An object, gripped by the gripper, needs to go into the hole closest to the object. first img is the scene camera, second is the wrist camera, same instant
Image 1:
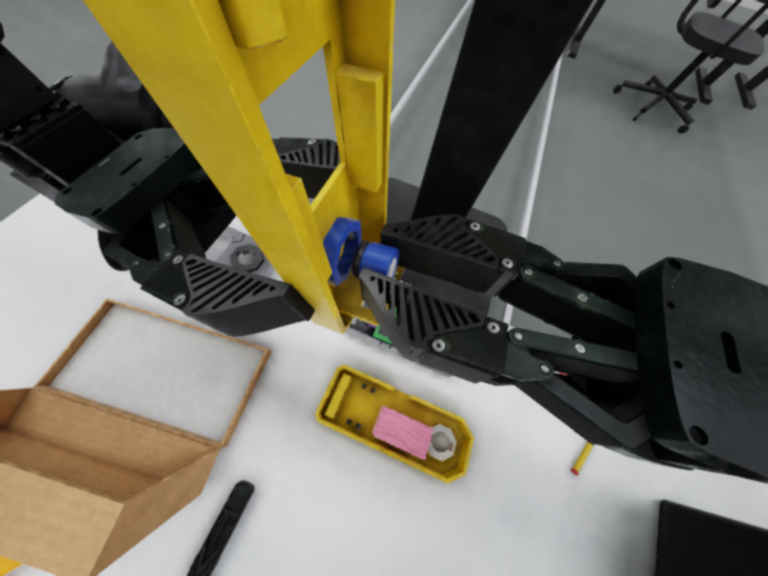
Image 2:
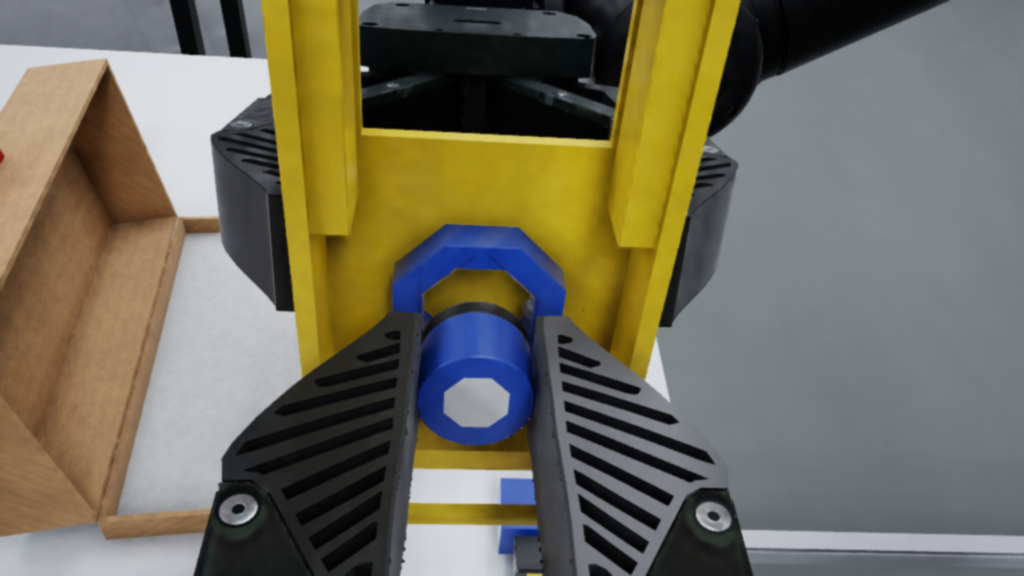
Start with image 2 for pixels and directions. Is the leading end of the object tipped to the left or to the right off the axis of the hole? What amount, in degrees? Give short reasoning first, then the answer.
Leading end at (474, 339)
10 mm back along its center line: (475, 370)
If it were straight, that would be at (475, 373)
The difference has a component of 0.1 px to the right
At about 5.14 px/mm, that's 0.1 / 5.14 = 0.0 mm
Its tail end leans asin(0.0 / 10) = 0° that way
Answer: 0°
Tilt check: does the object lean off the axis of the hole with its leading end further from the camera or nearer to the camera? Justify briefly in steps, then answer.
If it were straight, the object would be seen about 42° from end-on
It's seen about 37° from end-on
Its tail end leans 42 - 37 = 5° nearer to the camera, so its leading end points further from the camera
Answer: Further
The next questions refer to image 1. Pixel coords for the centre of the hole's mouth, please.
(348, 253)
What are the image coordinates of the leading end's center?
(359, 258)
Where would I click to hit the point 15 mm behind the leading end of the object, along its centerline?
(384, 266)
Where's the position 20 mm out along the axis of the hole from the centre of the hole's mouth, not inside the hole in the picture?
(381, 265)
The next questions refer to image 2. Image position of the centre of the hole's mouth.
(477, 316)
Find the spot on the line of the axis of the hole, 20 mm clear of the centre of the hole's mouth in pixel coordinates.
(479, 383)
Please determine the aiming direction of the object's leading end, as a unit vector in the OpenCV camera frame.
[-0.05, -0.55, 0.83]
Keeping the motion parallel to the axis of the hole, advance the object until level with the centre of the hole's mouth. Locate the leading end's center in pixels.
(474, 318)
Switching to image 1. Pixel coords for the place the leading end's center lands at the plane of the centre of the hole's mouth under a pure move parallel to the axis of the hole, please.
(347, 255)
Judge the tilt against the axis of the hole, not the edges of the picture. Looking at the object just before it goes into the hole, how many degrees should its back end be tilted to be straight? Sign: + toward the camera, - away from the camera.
-4°
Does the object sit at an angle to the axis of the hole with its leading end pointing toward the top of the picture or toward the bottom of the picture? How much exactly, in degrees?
Down, 2°
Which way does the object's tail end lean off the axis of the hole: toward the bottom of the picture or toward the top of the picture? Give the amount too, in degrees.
Up, 2°
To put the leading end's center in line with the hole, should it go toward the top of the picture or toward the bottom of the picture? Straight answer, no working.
Up
